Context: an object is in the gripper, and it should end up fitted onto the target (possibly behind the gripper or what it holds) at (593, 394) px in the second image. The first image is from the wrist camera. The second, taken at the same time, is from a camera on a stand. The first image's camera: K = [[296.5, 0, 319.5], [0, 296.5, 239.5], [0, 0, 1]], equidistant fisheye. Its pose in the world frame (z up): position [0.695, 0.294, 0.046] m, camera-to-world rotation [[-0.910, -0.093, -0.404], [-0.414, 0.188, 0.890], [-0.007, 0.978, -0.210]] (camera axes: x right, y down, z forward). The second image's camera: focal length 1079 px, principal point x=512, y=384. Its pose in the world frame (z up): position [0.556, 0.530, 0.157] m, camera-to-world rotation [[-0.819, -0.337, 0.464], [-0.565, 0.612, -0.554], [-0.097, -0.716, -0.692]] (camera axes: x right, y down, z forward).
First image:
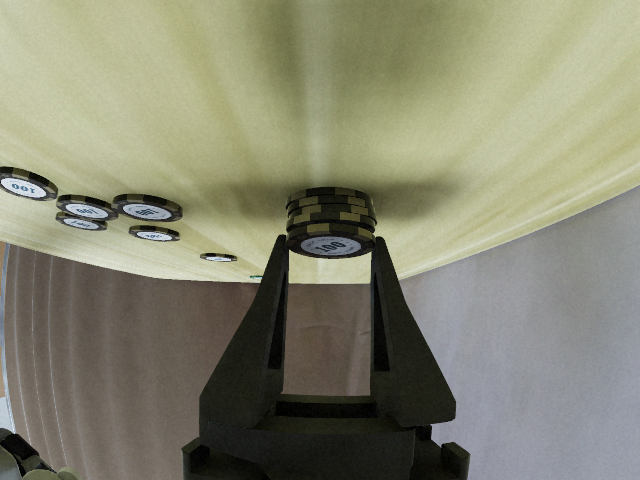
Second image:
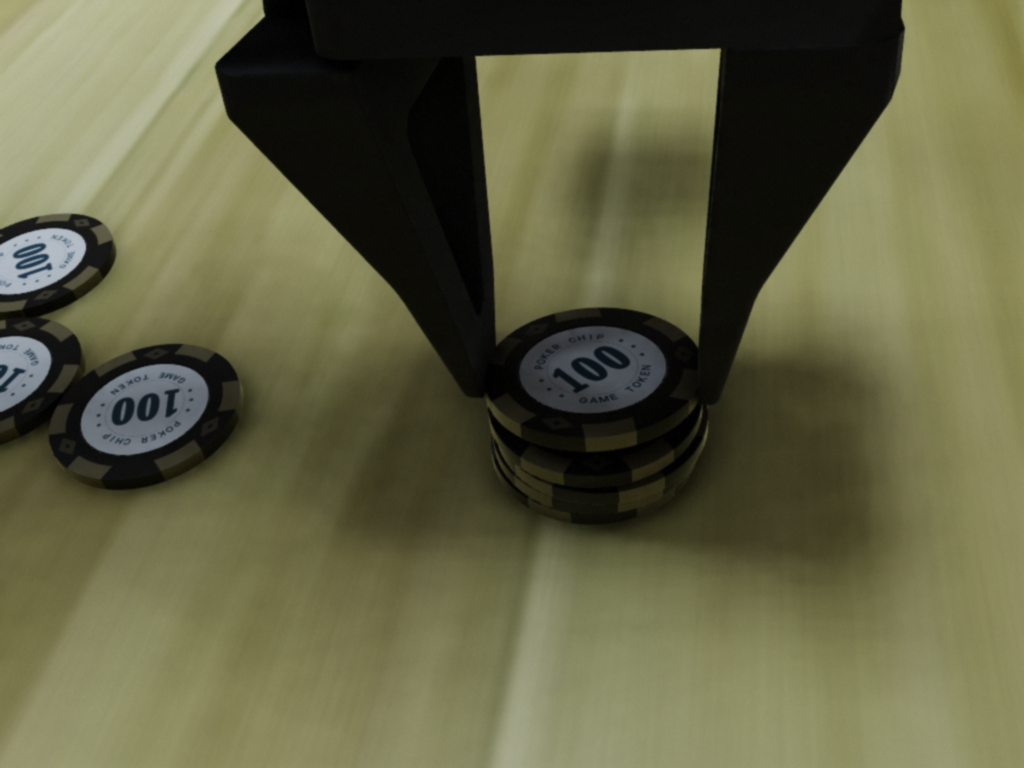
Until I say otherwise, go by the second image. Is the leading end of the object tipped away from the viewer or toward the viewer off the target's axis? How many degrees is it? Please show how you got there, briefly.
If it were straight, the object would be seen about 46° from end-on
It's seen about 53° from end-on
Its rear end leans 53 - 46 = 7° away from the viewer, so its leading end points toward the viewer
Answer: Toward, 7°
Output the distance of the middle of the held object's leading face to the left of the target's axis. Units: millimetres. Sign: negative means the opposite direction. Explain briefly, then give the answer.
Leading end at x=593, y=381, target at x=593, y=394
Gap along the axis ≈ 3.7 mm
Pushed straight on, it lands at x=594, y=395
Its miss has a component of 0.1 px to the right
Scale that way ≈ 5.36 px/mm
Offset = 0.1 / 5.36 = 0.0 mm
Answer: 0.0
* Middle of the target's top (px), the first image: x=330, y=231
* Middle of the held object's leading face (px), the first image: x=330, y=240
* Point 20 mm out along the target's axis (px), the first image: x=330, y=276
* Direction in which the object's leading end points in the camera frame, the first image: [0.03, -0.94, 0.33]
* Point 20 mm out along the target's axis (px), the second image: x=588, y=313
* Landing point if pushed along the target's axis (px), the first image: x=330, y=232
